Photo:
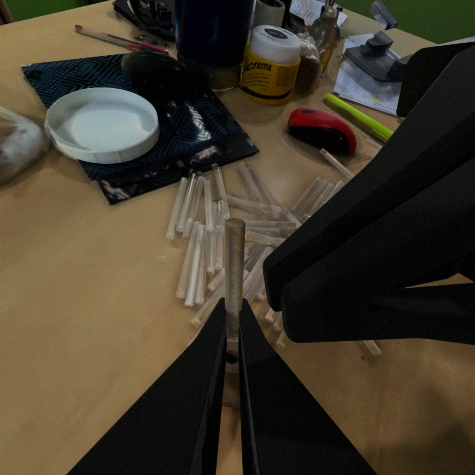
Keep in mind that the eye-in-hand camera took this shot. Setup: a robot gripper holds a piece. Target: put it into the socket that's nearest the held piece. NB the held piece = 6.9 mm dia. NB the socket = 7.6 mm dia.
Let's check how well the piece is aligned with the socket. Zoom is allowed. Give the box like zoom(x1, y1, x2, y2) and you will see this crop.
zoom(190, 270, 330, 410)
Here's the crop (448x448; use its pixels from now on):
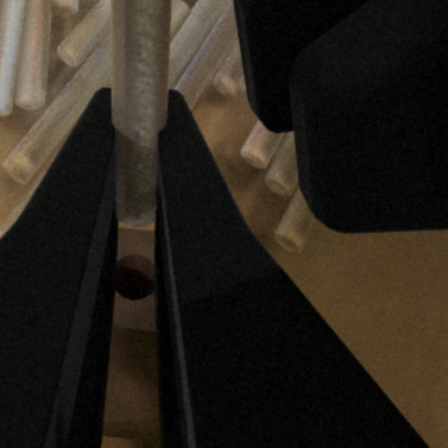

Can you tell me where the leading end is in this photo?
[138, 207]

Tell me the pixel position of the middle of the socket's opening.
[134, 276]

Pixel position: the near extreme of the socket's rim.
[133, 300]

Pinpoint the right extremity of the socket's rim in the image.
[158, 277]

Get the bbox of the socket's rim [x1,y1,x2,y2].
[110, 254, 158, 300]

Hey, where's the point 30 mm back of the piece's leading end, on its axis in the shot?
[140, 31]

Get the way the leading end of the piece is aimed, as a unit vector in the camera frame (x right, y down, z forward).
[-0.02, 0.87, 0.49]

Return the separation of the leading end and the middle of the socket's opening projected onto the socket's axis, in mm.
26.4 mm

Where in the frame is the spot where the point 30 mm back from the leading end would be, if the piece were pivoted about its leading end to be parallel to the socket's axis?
[143, 42]

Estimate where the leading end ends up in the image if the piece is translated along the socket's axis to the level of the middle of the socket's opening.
[134, 314]

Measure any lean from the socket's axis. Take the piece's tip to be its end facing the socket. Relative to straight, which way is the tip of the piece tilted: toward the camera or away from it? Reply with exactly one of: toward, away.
toward

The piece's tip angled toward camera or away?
toward

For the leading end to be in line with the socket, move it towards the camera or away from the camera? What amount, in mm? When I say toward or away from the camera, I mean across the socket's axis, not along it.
Away, 5.9 mm

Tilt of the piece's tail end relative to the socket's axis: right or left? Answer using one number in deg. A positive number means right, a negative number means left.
-1

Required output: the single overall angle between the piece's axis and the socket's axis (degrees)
4 degrees
